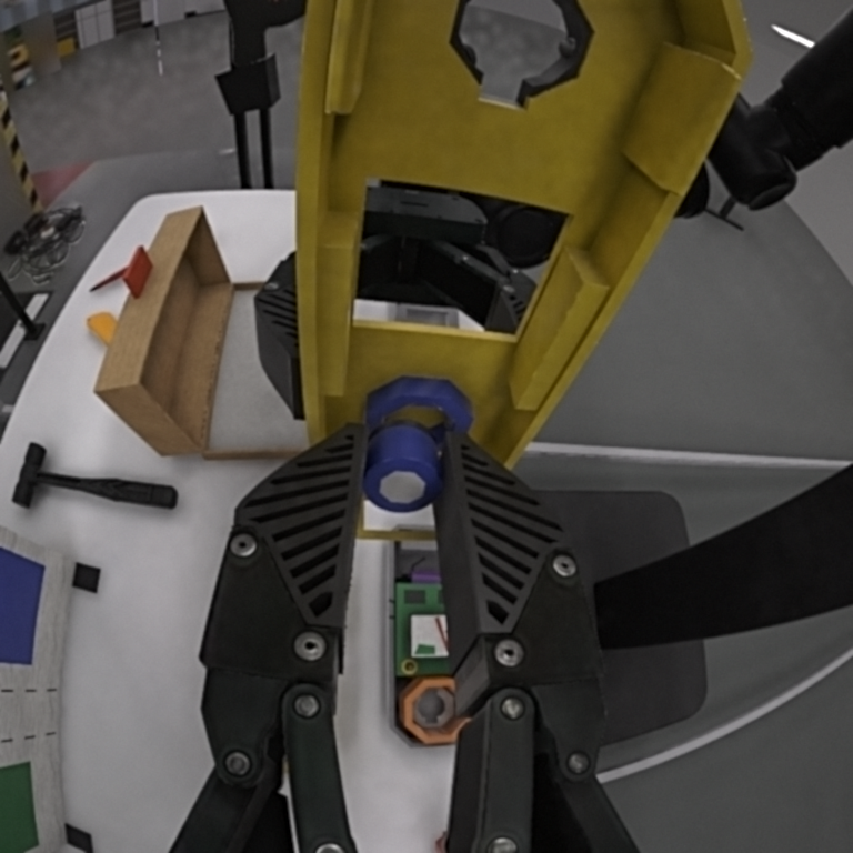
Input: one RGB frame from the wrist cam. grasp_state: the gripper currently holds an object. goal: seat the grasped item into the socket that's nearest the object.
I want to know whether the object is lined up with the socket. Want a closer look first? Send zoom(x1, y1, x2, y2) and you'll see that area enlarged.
zoom(300, 320, 520, 540)
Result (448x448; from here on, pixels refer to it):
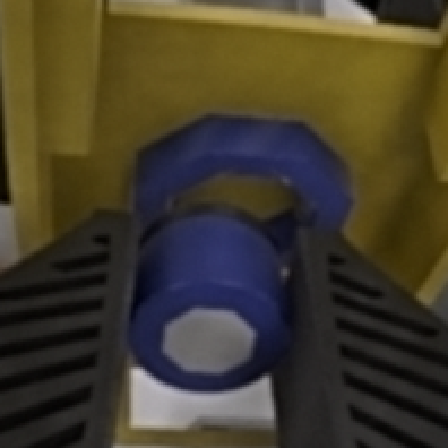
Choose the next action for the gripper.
Swing the object's back end 19 deg away from the camera, pivoting on its leading end. Move the object 5.2 mm right and 7.9 mm away from the camera. Then slide it straight in.
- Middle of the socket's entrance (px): [239, 222]
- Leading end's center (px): [207, 250]
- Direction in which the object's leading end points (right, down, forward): [-0.05, -0.60, 0.80]
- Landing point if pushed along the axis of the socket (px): [205, 195]
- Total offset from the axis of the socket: 9.5 mm
